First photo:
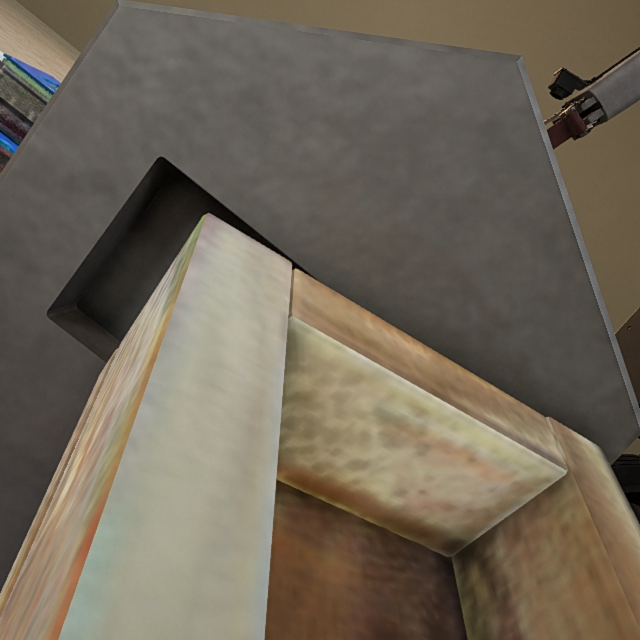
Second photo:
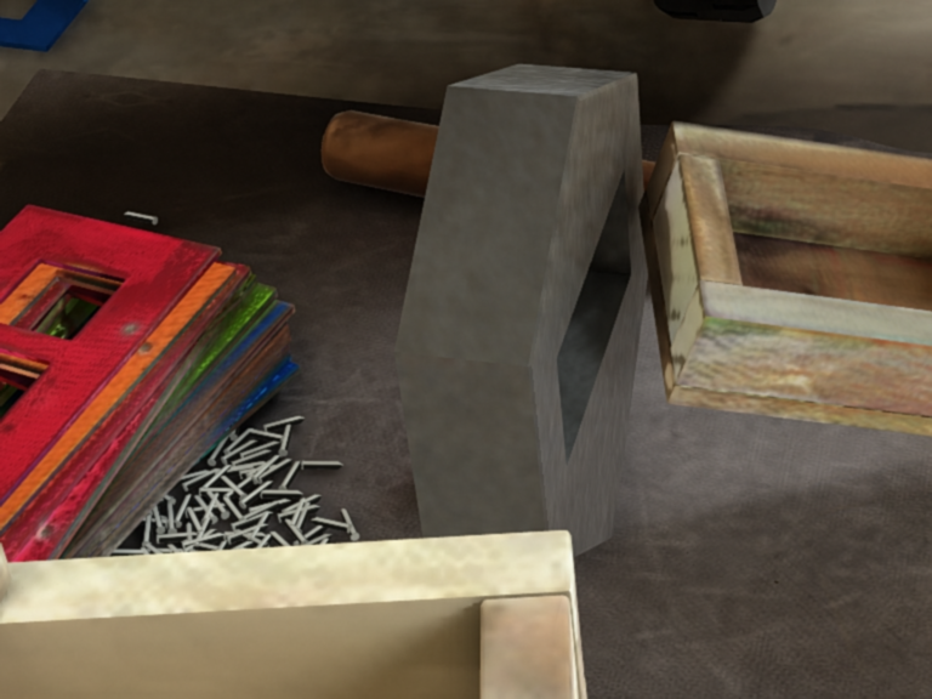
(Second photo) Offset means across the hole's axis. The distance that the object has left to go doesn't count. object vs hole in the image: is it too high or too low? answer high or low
high
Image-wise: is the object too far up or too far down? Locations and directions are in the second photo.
Too far up
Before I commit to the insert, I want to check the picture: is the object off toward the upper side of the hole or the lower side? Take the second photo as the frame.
It's off toward the upper side in the picture.
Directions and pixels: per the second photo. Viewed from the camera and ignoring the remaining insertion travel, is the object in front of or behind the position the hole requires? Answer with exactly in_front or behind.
behind
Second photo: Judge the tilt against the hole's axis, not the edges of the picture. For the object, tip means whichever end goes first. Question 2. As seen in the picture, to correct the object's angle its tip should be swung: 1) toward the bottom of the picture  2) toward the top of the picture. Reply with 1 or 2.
1
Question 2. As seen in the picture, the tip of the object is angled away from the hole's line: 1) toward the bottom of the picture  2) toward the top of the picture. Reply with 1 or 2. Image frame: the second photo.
2
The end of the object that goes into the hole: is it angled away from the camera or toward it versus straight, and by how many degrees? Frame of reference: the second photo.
Toward the camera, 26.4°
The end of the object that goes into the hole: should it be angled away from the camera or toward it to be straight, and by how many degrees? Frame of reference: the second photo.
Away from the camera, 26.4°
